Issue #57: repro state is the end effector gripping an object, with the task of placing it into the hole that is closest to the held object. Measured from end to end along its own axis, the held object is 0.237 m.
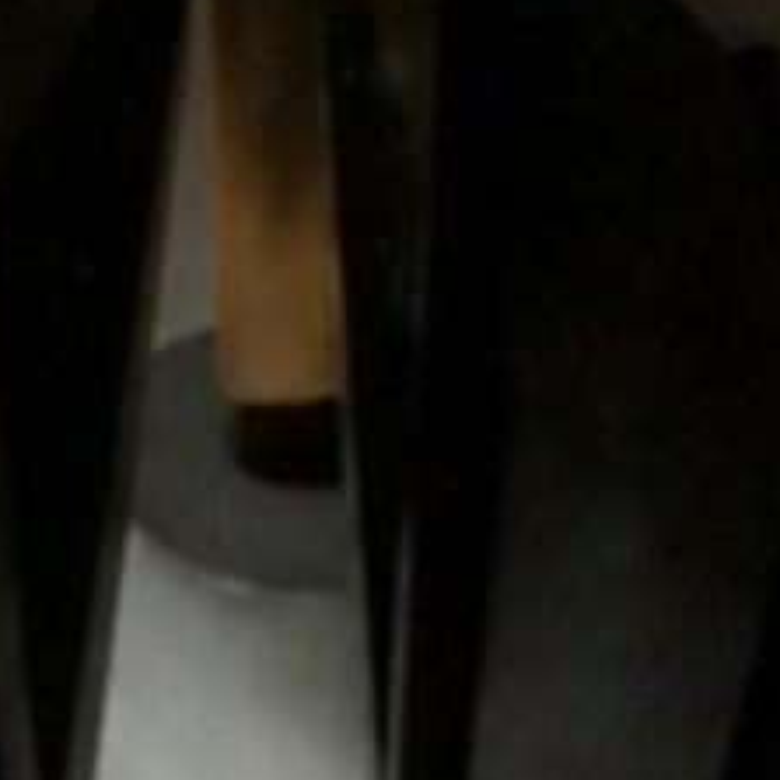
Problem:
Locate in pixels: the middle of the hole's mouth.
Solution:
(304, 439)

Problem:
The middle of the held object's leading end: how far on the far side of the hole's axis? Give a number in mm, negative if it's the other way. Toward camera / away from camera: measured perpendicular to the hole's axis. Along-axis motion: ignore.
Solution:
-9.1

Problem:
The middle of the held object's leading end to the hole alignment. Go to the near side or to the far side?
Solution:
far side

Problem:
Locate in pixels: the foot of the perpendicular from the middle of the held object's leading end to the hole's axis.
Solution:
(313, 302)

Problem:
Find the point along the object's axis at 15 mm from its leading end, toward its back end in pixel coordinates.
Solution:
(275, 129)

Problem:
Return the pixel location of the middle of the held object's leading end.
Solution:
(278, 389)

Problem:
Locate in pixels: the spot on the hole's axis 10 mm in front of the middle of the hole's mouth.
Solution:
(312, 305)

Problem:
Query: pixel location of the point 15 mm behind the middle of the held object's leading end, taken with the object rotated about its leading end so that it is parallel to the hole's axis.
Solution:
(292, 157)

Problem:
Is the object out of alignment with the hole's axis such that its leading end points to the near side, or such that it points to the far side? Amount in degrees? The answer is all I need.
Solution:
near side, 19°

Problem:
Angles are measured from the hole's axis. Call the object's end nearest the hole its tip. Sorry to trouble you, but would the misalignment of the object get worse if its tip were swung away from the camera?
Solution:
No

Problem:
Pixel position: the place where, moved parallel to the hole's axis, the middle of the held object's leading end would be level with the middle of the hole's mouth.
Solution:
(269, 535)
